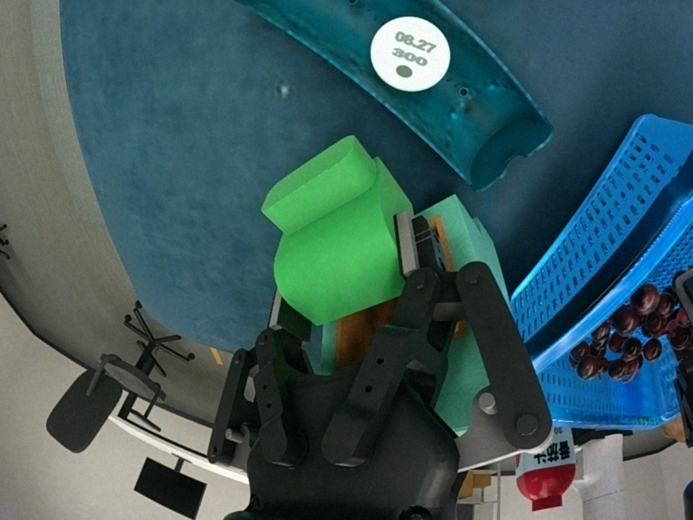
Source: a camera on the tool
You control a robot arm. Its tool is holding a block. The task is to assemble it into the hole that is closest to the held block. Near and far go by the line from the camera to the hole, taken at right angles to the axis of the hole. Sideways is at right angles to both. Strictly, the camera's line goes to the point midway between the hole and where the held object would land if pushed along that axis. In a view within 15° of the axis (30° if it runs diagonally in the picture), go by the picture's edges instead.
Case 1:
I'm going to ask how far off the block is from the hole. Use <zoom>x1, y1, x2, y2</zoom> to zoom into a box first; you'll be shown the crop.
<zoom>200, 150, 520, 470</zoom>
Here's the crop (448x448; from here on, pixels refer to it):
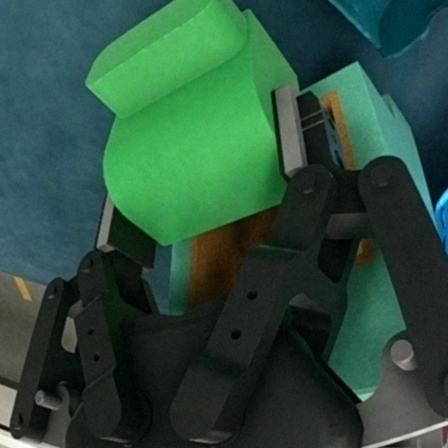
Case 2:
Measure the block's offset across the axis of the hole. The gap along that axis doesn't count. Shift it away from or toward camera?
Toward
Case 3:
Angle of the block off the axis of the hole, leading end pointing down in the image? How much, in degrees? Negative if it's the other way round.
6
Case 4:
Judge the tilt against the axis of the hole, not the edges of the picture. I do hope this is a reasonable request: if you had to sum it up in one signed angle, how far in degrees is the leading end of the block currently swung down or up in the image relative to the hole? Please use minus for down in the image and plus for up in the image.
-6°
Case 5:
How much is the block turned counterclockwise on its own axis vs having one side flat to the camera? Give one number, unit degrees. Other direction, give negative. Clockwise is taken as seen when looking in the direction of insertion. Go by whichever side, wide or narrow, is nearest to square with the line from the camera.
-29
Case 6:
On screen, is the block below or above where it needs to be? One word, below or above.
above
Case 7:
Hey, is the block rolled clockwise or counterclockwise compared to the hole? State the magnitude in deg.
counterclockwise, 1 degree
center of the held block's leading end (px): [233, 156]
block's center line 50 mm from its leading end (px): [151, 67]
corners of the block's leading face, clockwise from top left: [179, 134], [296, 75], [315, 189], [162, 246]
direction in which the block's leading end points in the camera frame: [0.58, 0.60, 0.55]
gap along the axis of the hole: 0.0122 m
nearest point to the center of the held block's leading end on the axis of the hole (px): [247, 186]
